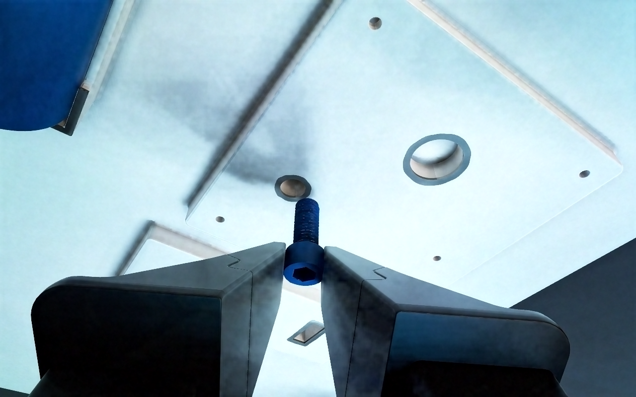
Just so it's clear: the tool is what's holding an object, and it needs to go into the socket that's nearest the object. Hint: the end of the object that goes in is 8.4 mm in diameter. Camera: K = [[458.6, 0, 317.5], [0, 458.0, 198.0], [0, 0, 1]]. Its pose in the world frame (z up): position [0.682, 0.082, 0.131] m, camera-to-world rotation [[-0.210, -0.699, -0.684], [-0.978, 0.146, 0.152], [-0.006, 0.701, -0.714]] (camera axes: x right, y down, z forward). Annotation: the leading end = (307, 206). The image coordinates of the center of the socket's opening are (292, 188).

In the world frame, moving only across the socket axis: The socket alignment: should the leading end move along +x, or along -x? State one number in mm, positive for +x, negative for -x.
4.3

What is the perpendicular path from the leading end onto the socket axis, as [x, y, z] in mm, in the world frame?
[4.3, 4.3, 0.0]

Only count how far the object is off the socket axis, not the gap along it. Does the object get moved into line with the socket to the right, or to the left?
left

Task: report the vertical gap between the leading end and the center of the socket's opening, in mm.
5.3

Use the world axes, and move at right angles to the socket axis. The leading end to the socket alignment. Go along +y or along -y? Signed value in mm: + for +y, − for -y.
4.3

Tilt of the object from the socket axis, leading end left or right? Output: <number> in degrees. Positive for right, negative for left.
1

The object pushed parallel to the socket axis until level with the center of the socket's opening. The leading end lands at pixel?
(307, 195)

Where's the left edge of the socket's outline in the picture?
(280, 187)

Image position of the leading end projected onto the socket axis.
(292, 199)

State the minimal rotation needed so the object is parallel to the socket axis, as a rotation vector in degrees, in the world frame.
[1, 2, 0]

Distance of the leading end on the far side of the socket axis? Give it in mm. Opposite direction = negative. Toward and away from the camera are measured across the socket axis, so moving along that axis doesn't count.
2.9

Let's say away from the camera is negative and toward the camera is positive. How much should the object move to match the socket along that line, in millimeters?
+2.9 mm

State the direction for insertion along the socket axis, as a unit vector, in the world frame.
[0.00, 0.00, -1.00]

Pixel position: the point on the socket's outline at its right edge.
(305, 189)

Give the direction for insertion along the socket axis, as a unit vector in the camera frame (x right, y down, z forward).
[0.01, -0.70, 0.71]

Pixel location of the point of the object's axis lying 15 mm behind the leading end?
(305, 240)

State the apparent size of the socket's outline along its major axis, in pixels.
25

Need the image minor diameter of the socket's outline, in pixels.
18

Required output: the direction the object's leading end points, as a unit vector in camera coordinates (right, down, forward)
[0.02, -0.73, 0.68]

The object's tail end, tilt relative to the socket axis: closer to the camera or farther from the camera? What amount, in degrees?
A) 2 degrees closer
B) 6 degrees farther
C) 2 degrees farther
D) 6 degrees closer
C

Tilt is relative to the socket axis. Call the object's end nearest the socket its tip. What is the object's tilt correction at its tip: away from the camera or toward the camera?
The tip needs 2° away from the camera.
